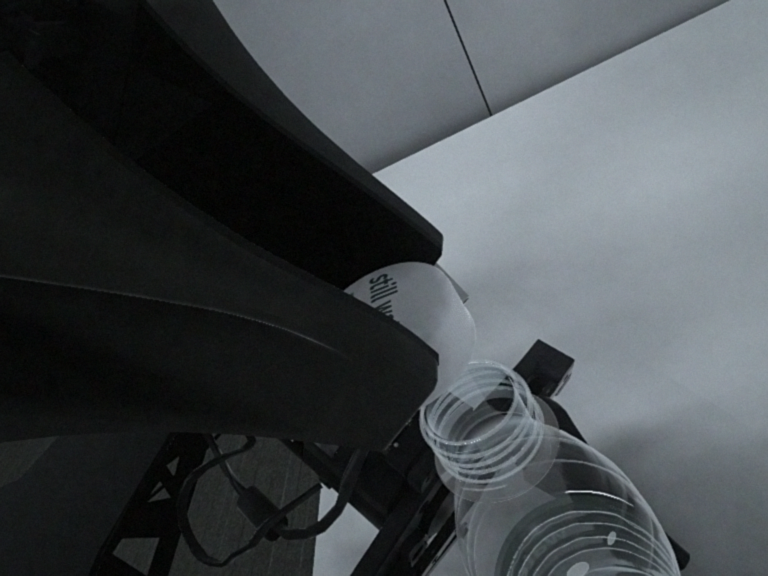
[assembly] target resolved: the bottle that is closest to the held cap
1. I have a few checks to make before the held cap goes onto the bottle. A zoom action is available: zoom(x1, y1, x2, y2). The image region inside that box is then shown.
zoom(270, 186, 660, 576)
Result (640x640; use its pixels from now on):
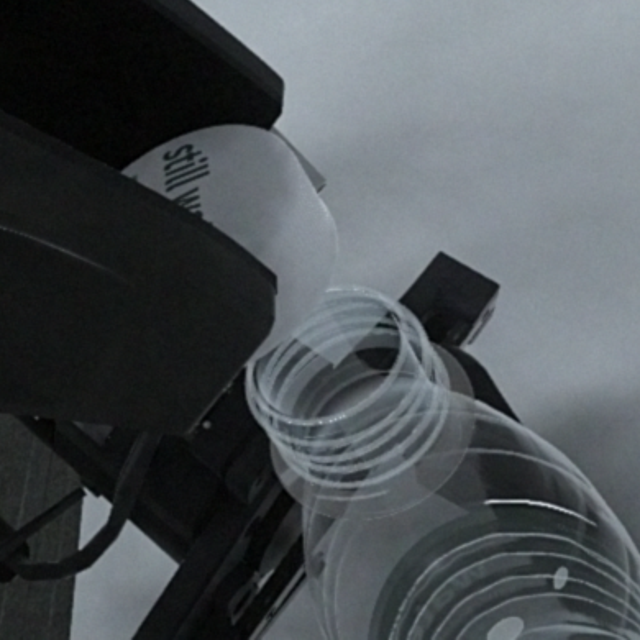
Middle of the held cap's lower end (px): (219, 277)
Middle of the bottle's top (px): (324, 348)
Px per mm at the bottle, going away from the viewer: 5.2
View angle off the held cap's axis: 52°
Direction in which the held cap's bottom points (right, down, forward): [0.47, 0.72, 0.52]
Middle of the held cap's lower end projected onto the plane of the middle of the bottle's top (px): (299, 396)
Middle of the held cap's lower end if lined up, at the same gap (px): (249, 228)
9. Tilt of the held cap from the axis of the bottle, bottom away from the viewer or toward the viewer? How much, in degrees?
Toward, 1°
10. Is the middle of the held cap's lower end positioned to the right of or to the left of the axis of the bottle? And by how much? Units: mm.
Left, 6.6 mm
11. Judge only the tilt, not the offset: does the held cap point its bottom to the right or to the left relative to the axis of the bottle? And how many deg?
0°
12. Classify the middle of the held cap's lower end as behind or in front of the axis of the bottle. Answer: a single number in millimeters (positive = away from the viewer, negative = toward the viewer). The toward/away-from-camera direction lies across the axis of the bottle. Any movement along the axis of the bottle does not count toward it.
-5.0
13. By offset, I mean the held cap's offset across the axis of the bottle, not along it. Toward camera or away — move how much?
5.0 mm away from the camera.
